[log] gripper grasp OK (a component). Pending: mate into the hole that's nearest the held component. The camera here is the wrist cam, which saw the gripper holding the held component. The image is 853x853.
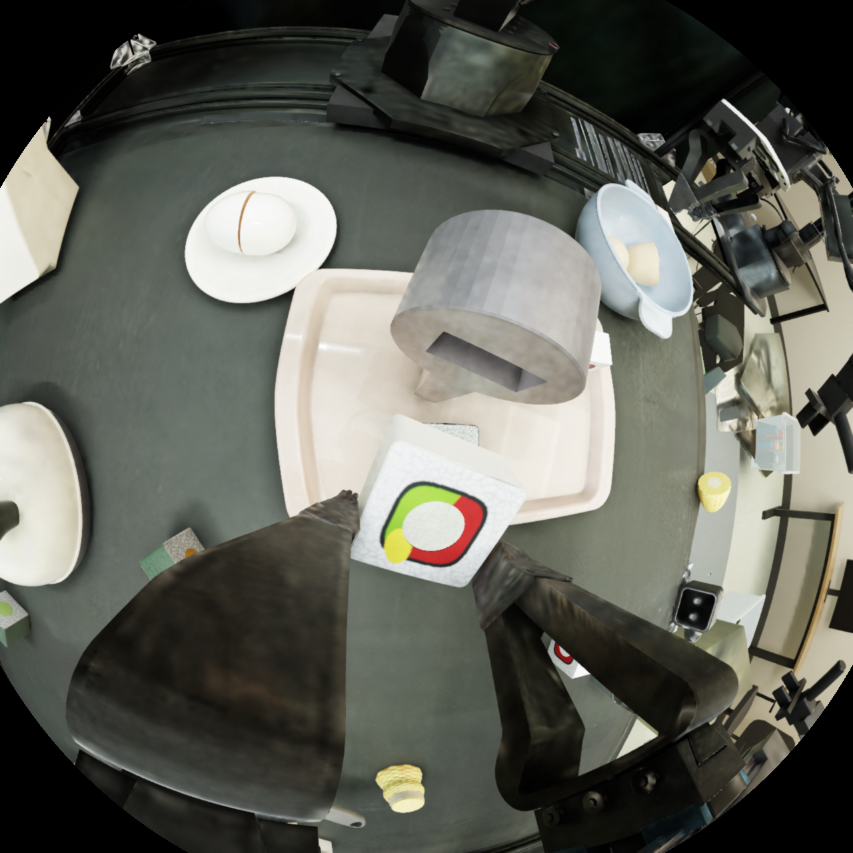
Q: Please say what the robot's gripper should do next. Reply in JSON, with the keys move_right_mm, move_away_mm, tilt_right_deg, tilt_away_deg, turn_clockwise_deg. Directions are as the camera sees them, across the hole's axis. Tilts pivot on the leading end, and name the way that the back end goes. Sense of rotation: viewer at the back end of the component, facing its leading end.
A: {"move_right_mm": -0.8, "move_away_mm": 19.7, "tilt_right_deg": 8, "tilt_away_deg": -23, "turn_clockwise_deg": 0}
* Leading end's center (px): (460, 449)
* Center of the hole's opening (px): (484, 365)
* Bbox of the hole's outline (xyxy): [425, 331, 548, 392]
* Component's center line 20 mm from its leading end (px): (428, 509)
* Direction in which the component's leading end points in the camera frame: [0.41, -0.87, -0.26]
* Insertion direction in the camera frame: [0.33, -0.93, 0.15]
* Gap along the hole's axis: 32.1 mm
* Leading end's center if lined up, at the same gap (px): (455, 455)
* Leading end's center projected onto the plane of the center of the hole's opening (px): (494, 342)
